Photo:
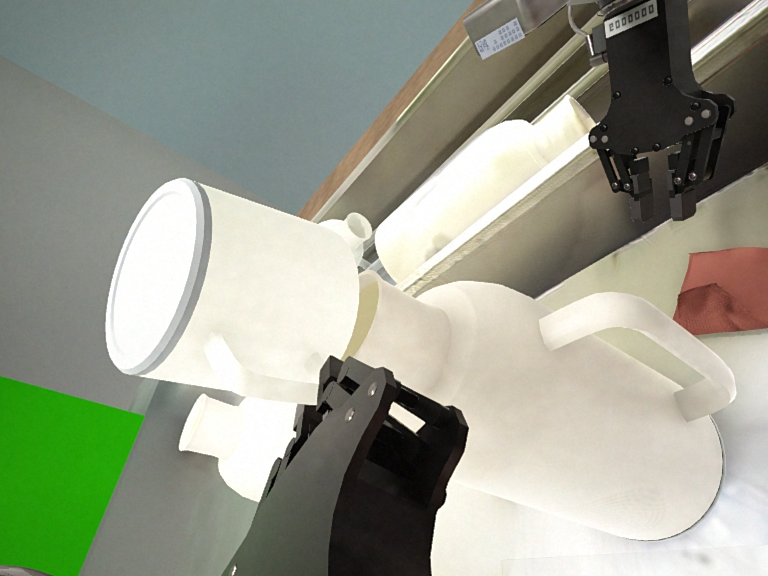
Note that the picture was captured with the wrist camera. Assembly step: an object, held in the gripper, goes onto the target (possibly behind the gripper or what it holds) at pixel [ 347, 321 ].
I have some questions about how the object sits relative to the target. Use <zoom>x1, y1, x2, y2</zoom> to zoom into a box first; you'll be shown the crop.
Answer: <zoom>110, 140, 470, 500</zoom>
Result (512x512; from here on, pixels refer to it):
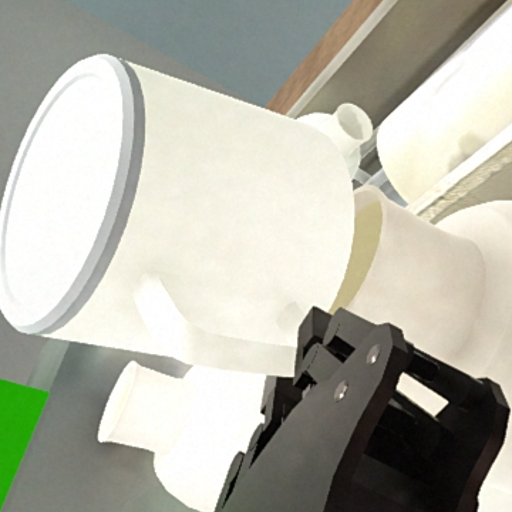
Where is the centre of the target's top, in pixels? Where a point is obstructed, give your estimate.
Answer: (338, 257)
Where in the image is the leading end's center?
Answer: (264, 240)
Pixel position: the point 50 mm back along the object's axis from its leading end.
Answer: (135, 208)
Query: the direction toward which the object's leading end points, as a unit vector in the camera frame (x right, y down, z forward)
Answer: [0.65, 0.24, 0.72]
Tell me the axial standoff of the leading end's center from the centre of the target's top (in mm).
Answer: 29 mm
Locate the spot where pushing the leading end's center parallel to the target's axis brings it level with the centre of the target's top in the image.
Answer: (329, 269)
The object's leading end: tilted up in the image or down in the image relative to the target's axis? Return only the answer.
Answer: up
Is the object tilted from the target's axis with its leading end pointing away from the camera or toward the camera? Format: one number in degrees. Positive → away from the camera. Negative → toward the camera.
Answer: 20
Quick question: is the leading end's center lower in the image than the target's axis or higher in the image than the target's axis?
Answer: lower
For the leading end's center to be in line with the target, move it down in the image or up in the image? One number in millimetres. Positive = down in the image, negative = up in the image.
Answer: -6
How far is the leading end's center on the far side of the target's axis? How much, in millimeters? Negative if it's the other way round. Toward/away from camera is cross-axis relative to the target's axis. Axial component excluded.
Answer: 2
